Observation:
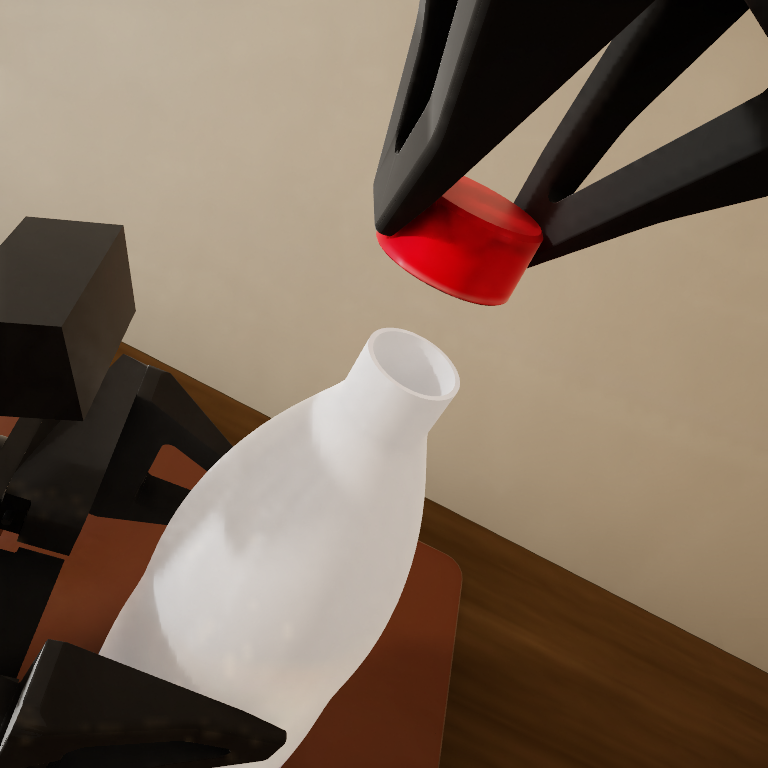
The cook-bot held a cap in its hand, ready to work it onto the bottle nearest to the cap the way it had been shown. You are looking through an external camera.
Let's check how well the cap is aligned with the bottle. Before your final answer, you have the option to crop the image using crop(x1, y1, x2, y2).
crop(200, 160, 490, 450)
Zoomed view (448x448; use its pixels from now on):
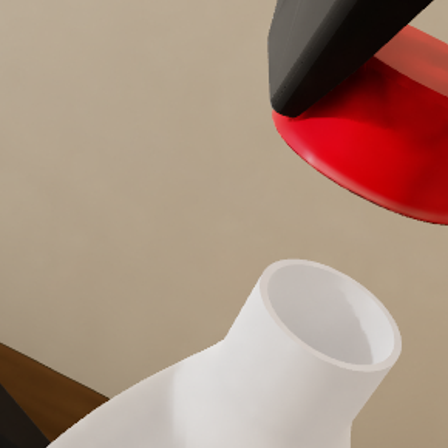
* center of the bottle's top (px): [332, 312]
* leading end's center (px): [375, 161]
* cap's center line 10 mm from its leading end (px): [409, 96]
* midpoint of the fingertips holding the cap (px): [386, 108]
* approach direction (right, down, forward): [-0.43, 0.70, 0.57]
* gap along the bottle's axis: 26.5 mm
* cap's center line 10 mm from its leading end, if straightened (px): [412, 100]
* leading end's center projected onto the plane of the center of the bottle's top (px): [290, 302]
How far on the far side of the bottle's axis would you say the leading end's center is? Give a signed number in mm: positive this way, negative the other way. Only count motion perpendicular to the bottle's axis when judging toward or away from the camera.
-4.1
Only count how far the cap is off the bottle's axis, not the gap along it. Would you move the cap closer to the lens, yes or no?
No
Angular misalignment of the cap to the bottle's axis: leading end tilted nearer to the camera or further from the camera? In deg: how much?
5° nearer
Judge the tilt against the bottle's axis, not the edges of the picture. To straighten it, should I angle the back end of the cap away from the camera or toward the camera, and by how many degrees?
Toward the camera, 5 degrees
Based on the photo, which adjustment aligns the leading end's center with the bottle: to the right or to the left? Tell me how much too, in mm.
6.2 mm right
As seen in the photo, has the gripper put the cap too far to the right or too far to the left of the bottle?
It has put it too far to the left.
